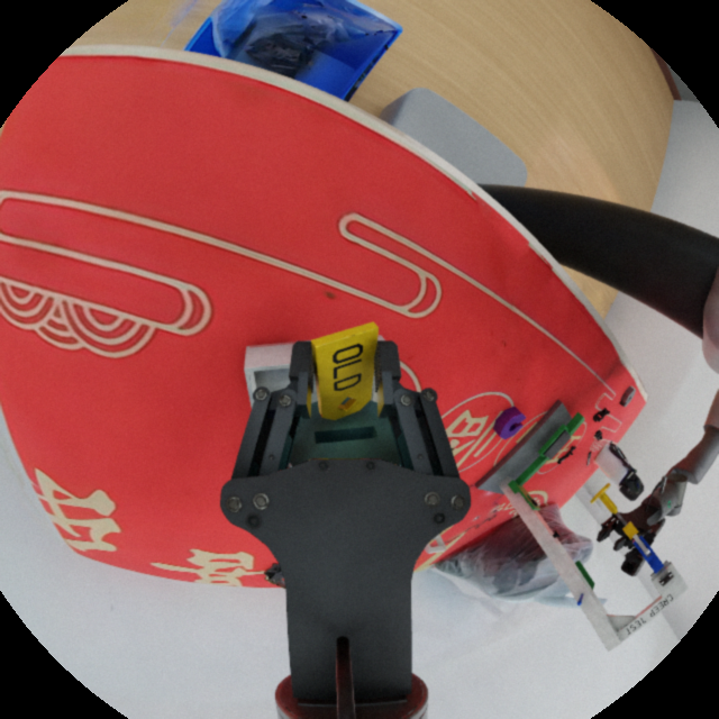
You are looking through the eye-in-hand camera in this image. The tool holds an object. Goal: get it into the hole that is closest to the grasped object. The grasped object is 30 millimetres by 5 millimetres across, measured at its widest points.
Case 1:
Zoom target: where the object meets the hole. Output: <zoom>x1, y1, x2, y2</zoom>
<zoom>240, 290, 440, 490</zoom>
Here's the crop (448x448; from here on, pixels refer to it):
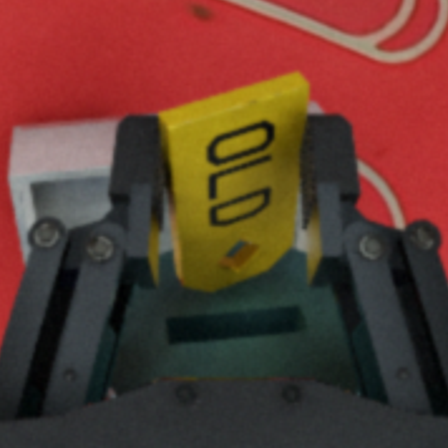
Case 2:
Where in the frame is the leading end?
[235, 274]
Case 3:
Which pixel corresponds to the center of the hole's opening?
[236, 324]
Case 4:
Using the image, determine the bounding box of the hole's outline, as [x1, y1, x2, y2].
[165, 305, 308, 344]
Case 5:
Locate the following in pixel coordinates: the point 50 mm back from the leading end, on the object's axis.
[235, 132]
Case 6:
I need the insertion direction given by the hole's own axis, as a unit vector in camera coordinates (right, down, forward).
[-0.03, 0.86, 0.52]
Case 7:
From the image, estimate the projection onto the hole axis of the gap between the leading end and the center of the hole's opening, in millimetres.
4 mm
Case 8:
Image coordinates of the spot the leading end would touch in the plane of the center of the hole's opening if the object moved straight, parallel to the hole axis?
[235, 286]
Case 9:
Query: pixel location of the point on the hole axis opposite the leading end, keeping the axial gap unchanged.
[236, 312]
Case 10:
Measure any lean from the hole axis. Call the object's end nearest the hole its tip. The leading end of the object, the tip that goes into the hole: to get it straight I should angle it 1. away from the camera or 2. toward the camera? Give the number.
2
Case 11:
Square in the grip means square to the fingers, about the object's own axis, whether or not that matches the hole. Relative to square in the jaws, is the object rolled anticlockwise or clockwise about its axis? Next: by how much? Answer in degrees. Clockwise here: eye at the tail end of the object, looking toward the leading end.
Anticlockwise, 25.2°
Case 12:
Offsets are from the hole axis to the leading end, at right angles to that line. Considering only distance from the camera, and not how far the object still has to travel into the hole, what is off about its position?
It is too far from the camera
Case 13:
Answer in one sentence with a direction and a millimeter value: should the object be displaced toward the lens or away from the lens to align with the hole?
It should be displaced 14 mm toward the lens.
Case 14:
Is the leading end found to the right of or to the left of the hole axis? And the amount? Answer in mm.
0 mm
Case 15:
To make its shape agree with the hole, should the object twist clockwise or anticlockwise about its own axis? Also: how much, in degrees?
Clockwise, 17.4°
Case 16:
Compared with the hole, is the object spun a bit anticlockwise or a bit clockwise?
anticlockwise
